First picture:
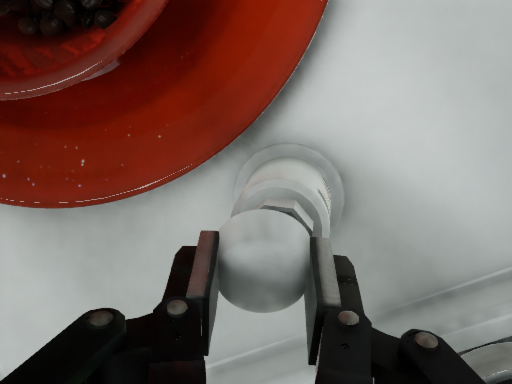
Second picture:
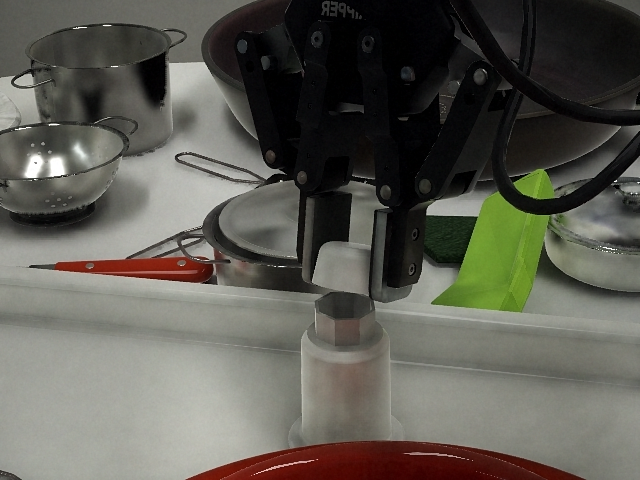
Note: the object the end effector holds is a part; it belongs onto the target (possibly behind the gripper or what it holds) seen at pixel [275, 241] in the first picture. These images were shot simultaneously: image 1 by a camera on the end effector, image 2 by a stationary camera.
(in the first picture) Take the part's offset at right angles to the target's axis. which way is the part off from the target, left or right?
left
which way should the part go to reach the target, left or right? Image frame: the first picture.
right
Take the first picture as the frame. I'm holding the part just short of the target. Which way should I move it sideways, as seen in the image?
Right.
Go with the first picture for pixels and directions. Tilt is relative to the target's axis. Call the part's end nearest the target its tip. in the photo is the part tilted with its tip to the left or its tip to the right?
left
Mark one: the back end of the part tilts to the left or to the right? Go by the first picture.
right
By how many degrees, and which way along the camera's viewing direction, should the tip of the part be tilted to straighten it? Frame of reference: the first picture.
19.8° away from the camera
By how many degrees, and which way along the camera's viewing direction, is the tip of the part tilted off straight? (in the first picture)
19.8° toward the camera
